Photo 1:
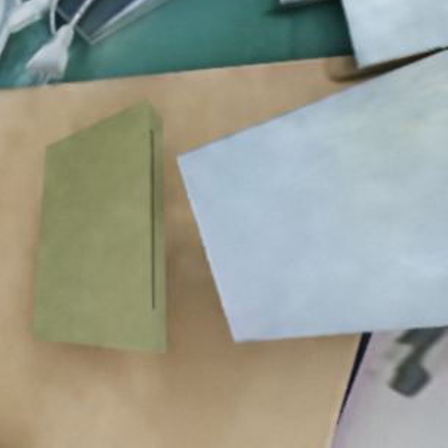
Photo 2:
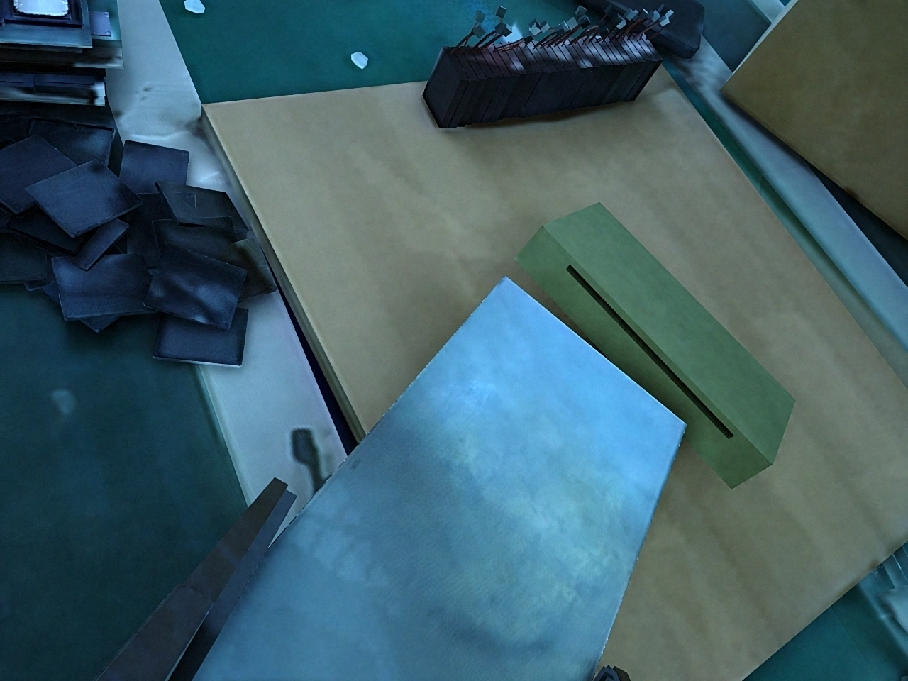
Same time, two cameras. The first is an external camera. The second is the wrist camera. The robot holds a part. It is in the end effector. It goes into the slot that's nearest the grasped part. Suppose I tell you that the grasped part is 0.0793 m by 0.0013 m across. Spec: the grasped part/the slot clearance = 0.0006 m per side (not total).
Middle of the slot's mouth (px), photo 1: (152, 214)
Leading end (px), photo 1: (201, 239)
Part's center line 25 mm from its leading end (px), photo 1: (289, 218)
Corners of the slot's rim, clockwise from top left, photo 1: (151, 129), (153, 132), (154, 309), (152, 308)
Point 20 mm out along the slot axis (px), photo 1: (210, 203)
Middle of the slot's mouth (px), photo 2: (647, 349)
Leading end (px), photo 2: (594, 350)
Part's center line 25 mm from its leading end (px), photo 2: (568, 395)
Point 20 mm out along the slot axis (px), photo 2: (628, 369)
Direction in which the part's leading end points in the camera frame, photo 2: [0.47, -0.55, 0.69]
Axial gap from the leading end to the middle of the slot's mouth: 15.3 mm
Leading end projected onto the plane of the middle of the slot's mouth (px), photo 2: (610, 336)
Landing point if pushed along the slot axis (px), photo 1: (159, 245)
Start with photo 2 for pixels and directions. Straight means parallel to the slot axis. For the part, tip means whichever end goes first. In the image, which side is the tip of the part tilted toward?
Left
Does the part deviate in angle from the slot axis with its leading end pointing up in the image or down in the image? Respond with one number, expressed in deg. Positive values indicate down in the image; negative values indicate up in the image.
-15.1
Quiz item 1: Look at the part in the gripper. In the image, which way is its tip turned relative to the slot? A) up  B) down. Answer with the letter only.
A
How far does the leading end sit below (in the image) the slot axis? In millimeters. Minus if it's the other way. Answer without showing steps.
-2.1
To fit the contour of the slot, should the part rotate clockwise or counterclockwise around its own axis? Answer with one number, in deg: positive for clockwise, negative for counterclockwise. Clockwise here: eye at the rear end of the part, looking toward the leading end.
1.1
